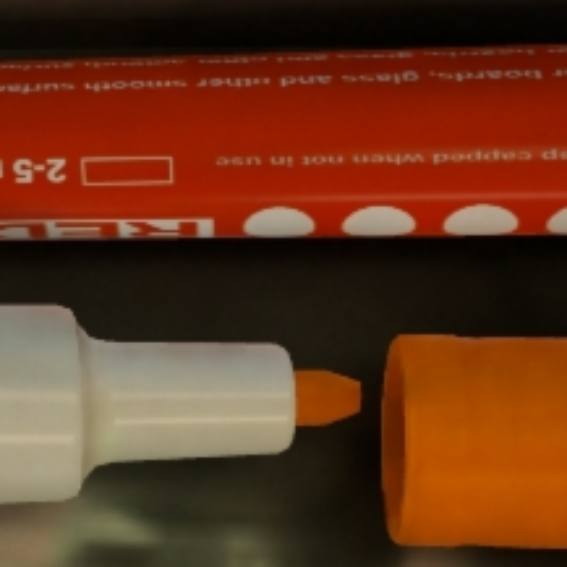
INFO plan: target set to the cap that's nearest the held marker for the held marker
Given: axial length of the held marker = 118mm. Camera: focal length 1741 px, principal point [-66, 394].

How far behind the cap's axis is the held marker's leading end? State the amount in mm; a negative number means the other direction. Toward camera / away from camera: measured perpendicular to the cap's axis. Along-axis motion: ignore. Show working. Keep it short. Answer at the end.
Leading end at [358, 396], cap at [393, 439]
Gap along the axis ≈ 3.0 mm
Pushed straight in, it lands at [394, 397]
Its miss has a component of 0.6 px toward the viewer
Scale that way ≈ 1.47 px/mm
Offset = 0.6 / 1.47 = 0.4 mm
Answer: -0.4

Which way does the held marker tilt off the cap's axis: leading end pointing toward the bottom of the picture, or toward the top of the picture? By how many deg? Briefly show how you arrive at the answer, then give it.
Leading end at [358, 396]
20 mm back along its center line: [126, 404]
If it were straight, that would be at [124, 394]
The difference has a component of 10.5 px toward the bottom of the picture
At about 11.57 px/mm, that's 10.5 / 11.57 = 0.9 mm
Its back end leans asin(0.9 / 20) = 3° that way, so its leading end points toward the top of the picture
Answer: up, 3°

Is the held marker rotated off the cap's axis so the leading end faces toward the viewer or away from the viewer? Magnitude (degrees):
away, 9°

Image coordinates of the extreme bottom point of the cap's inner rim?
[393, 522]

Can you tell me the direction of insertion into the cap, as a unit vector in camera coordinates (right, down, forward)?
[0.99, 0.01, -0.14]

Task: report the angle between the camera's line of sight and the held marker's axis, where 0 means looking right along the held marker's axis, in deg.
75°

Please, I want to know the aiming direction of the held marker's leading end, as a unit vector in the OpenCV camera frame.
[1.00, -0.03, 0.02]

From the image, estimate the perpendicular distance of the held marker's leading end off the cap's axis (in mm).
3.7 mm
